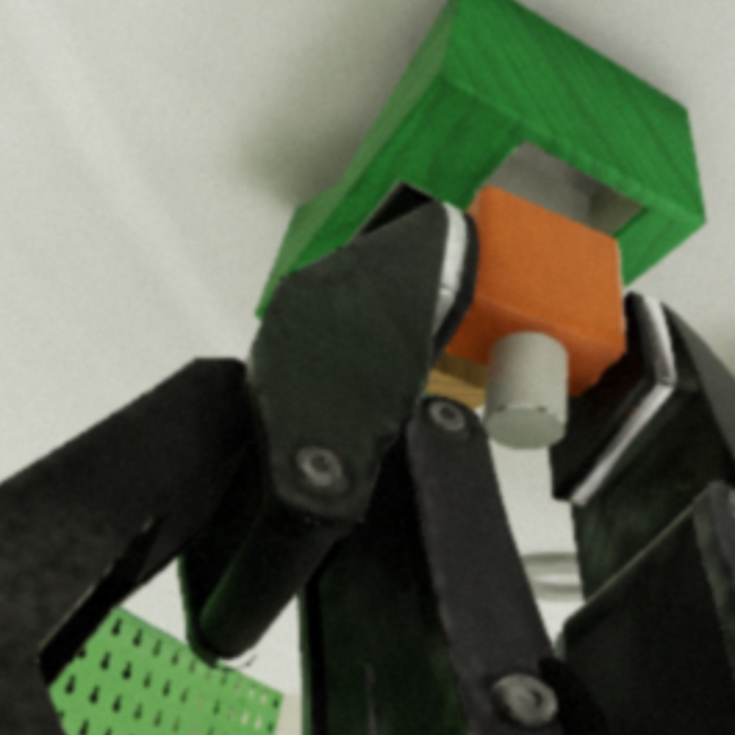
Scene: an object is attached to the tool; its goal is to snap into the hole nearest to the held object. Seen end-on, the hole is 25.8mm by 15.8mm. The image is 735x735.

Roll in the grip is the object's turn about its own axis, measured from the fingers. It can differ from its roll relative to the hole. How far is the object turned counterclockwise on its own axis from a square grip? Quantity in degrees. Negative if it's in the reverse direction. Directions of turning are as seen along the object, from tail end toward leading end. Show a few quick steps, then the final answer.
Across its leading end, its midline runs from (468, 207) to (599, 262)
Square in the fingers, that would run from (470, 205) to (597, 264)
So it's rolled about 3° counterclockwise
Answer: 3
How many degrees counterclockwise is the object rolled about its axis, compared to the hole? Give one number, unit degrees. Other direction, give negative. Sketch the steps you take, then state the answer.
Across its leading end, its midline runs from (468, 207) to (599, 262)
Matched to the hole, that would run from (473, 201) to (594, 268)
So it's rolled about 7° counterclockwise
Answer: 7
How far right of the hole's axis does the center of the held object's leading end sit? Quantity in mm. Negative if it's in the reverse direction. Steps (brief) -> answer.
Leading end at (535, 236), hole at (559, 204)
Gap along the axis ≈ 15.2 mm
Pushed straight in, it lands at (540, 170)
Its miss has a component of 20.7 px left
Scale that way ≈ 5.8 px/mm
Offset = 20.7 / 5.8 = 3.6 mm
Answer: -3.6
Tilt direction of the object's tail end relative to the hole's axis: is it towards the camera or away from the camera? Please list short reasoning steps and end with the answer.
If it were straight, the object would be seen about 48° from end-on
It's seen about 41° from end-on
Its tail end leans 48 - 41 = 7° towards the camera, so its leading end points away from the camera
Answer: towards
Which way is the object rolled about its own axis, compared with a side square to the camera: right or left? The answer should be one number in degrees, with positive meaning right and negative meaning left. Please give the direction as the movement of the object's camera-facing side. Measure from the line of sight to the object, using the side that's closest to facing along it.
26
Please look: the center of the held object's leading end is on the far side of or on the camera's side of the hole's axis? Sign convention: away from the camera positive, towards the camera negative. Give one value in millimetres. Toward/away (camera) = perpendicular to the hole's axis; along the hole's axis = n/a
-7.9
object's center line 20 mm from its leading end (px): (529, 332)
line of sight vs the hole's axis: 45°
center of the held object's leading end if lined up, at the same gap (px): (556, 269)
